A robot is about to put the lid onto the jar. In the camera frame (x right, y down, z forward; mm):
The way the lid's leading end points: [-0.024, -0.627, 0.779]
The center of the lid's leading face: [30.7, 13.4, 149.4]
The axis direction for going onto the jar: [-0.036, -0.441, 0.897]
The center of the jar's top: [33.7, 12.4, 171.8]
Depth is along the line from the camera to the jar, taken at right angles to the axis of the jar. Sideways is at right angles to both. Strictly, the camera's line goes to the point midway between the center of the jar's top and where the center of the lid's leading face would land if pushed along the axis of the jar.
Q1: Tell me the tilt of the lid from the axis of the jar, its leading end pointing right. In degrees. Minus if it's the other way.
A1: 6
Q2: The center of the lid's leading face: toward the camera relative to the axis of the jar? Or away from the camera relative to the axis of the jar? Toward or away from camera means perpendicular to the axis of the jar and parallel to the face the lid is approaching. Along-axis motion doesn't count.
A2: toward
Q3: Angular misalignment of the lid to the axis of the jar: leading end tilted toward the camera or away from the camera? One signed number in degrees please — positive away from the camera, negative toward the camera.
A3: -11
